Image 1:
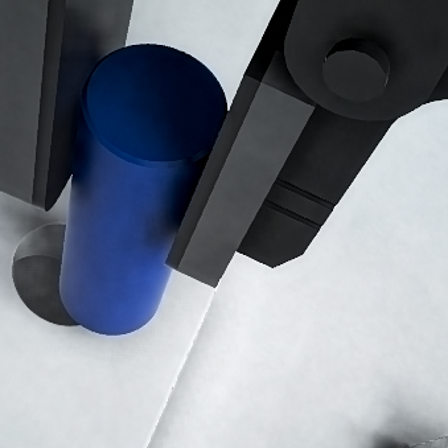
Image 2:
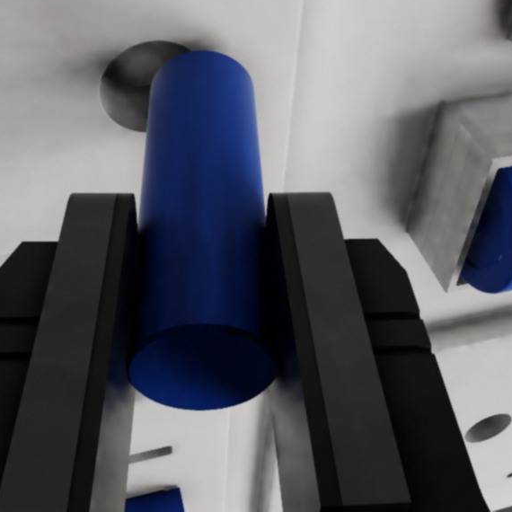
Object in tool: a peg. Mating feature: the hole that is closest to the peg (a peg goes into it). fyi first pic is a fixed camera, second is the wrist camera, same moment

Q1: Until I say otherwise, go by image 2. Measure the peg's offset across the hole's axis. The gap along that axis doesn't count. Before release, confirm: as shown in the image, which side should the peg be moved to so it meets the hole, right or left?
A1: Left

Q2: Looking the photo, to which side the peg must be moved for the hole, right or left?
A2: Left

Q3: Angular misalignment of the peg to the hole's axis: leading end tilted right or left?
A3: Right

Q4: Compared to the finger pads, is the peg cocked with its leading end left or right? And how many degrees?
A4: 0 deg
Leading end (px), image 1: x=110, y=288
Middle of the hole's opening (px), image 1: x=65, y=273
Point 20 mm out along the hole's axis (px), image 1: x=105, y=224
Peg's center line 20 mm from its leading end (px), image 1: x=125, y=228
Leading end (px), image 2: x=202, y=92
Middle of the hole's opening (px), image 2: x=154, y=89
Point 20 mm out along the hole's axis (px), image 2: x=180, y=170
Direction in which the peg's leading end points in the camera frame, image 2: [-0.03, -0.67, 0.74]
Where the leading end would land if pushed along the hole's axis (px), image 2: x=198, y=82
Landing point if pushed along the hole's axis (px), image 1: x=104, y=294

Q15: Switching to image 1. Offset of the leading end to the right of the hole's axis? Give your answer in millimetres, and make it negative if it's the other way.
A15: 6.5

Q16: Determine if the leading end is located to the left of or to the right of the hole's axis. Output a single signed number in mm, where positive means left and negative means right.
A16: -6.5
